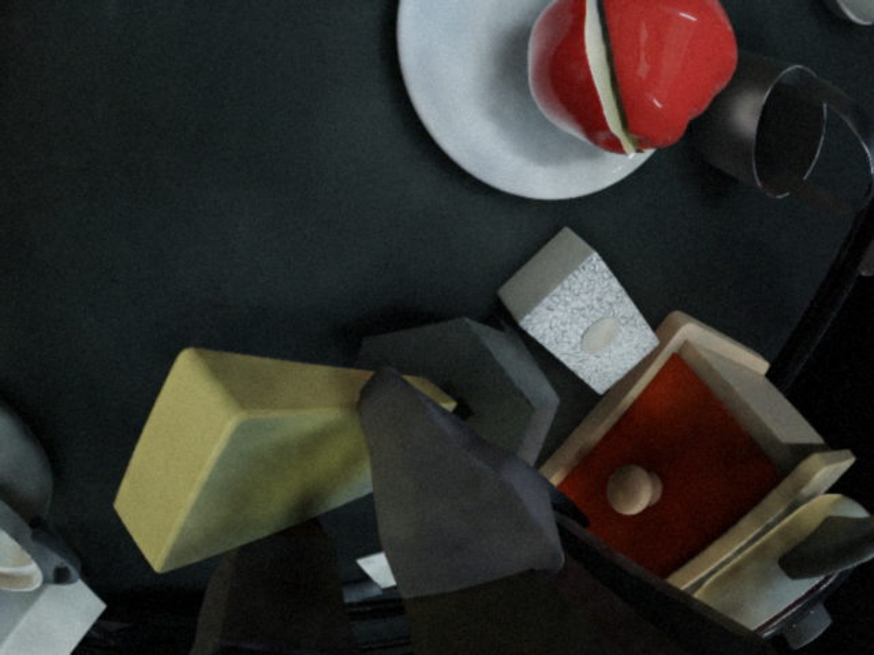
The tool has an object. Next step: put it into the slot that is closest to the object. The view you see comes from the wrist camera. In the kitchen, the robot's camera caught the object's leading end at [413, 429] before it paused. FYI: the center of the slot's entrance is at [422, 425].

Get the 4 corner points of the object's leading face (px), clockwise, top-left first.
[425, 376], [458, 402], [400, 479], [370, 452]
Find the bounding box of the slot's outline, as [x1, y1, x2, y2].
[375, 375, 474, 471]
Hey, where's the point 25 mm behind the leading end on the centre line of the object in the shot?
[370, 437]
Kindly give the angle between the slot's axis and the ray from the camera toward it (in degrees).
25.6
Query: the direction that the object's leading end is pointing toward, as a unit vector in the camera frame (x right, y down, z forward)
[0.30, 0.14, 0.94]
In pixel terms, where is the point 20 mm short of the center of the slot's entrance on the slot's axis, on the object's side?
[385, 433]
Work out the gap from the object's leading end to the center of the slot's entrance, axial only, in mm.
6
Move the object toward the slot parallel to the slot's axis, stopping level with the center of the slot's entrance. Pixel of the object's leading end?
[422, 426]
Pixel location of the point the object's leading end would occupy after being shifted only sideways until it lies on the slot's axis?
[412, 427]
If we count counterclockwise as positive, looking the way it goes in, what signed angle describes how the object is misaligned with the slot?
15.1°
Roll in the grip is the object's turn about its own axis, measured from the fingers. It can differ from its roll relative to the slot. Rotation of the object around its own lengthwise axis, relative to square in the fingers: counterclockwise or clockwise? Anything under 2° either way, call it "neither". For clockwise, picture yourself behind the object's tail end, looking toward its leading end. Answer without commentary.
Counterclockwise
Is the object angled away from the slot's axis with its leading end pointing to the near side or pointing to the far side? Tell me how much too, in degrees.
5.9° to the far side
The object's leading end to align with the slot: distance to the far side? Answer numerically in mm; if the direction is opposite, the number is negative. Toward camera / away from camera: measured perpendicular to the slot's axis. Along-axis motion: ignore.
0
